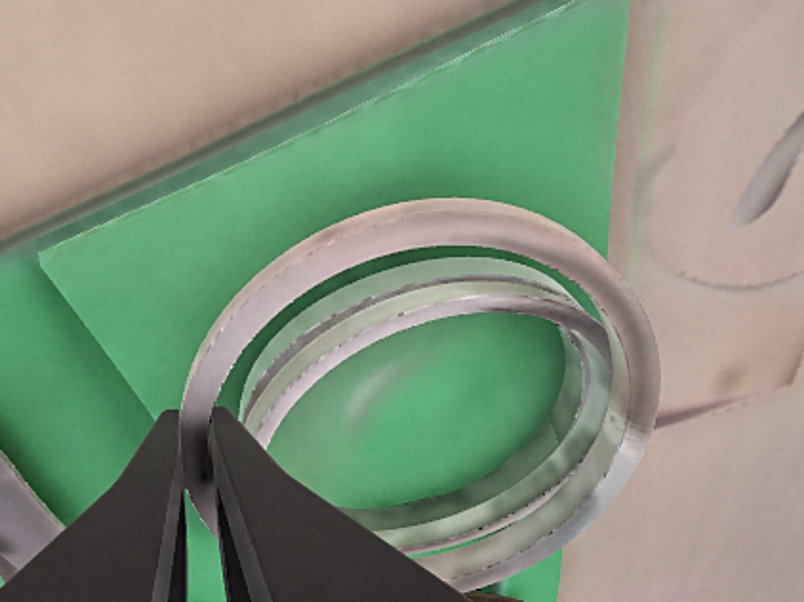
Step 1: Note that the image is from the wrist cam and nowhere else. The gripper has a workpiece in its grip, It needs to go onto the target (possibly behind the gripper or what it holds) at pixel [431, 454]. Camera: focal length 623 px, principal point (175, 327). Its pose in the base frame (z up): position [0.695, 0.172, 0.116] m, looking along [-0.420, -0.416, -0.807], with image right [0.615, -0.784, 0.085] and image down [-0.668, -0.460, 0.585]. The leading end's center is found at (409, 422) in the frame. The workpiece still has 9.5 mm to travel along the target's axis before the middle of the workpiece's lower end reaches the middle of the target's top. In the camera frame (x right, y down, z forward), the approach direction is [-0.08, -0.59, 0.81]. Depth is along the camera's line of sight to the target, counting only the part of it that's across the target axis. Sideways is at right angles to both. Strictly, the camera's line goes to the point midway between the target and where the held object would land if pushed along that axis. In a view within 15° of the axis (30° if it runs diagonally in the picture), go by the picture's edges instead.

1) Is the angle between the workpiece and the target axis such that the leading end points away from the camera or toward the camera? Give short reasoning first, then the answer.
Leading end at (409, 422)
10 mm back along its center line: (429, 456)
If it were straight, that would be at (430, 462)
The difference has a component of 5.5 px toward the camera
At about 3.54 px/mm, that's 5.5 / 3.54 = 1.6 mm
Its back end leans asin(1.6 / 10) = 9° that way, so its leading end points away from the camera
Answer: Away
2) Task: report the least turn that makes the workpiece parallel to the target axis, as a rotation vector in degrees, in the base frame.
[8, -5, 0]
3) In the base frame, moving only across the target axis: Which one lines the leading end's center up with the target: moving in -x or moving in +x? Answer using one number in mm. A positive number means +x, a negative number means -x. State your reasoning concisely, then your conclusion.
Move right ≈ 0.9 mm, along [0.94, -0.35, 0.00]
Move away from the camera ≈ 24.5 mm, along [-0.35, -0.94, 0.00]
x: 0.9 × 0.94 + 24.5 × -0.35 = -7.7 mm
Answer: -7.7
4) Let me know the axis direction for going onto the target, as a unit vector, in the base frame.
[0.00, 0.00, -1.00]
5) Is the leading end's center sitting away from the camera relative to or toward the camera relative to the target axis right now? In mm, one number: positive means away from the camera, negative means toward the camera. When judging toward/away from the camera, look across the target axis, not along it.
-24.5
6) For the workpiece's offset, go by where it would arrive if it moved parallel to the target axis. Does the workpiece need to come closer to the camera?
No.
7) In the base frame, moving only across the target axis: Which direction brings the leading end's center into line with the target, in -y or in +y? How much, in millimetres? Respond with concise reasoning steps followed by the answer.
Move right ≈ 0.9 mm, along [0.94, -0.35, 0.00]
Move away from the camera ≈ 24.5 mm, along [-0.35, -0.94, 0.00]
y: 0.9 × -0.35 + 24.5 × -0.94 = -23.3 mm
Answer: -y, 23.3 mm
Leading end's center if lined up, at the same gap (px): (450, 488)
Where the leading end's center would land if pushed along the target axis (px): (390, 389)
